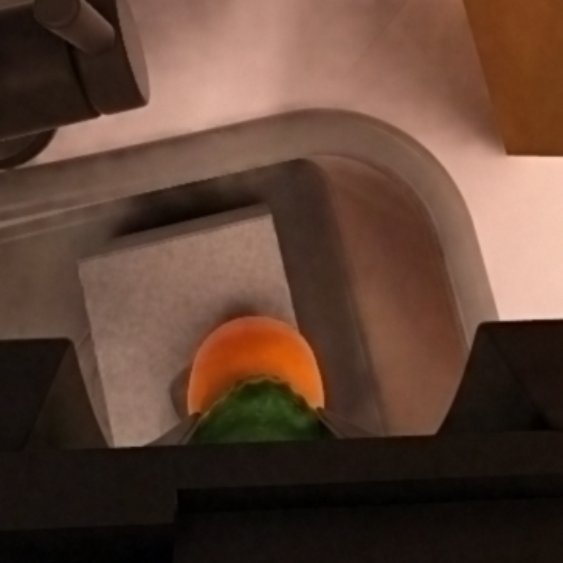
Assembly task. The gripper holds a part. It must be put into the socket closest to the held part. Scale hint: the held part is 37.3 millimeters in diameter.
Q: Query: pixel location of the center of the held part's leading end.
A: (255, 378)
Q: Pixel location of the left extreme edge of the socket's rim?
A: (158, 418)
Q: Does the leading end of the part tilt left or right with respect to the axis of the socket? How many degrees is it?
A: 0°
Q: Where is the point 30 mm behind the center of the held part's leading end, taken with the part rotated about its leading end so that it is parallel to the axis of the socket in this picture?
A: (257, 426)
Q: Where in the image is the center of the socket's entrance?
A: (220, 419)
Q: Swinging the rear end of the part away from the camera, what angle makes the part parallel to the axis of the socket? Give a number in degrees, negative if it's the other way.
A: -3
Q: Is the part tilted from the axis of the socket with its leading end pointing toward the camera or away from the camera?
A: Toward
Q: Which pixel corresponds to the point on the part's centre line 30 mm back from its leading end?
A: (256, 432)
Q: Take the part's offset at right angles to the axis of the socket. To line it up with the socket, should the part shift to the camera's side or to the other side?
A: the other side
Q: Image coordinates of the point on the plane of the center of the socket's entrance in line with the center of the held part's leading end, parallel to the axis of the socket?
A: (254, 365)
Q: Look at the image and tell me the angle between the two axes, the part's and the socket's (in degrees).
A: 3°
